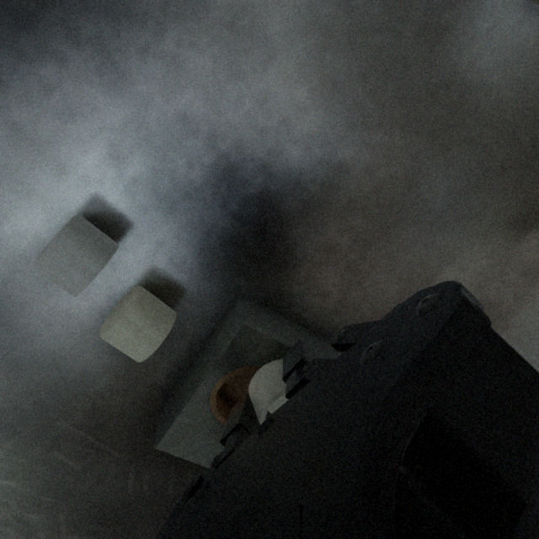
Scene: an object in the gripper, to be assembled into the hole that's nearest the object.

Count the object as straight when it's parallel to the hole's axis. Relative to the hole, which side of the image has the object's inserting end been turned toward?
Left
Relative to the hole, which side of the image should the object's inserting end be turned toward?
Right
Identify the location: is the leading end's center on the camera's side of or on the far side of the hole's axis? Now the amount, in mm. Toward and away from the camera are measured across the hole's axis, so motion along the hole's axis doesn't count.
6 mm to the camera's side
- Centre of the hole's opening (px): (250,399)
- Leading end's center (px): (278,383)
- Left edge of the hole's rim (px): (215,406)
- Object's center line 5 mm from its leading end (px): (283,394)
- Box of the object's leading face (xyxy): [247, 357, 307, 409]
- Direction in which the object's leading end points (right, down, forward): [-0.27, -0.36, 0.89]
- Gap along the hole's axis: 3 mm
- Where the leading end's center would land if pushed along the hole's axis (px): (276,377)
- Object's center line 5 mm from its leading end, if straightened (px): (280,394)
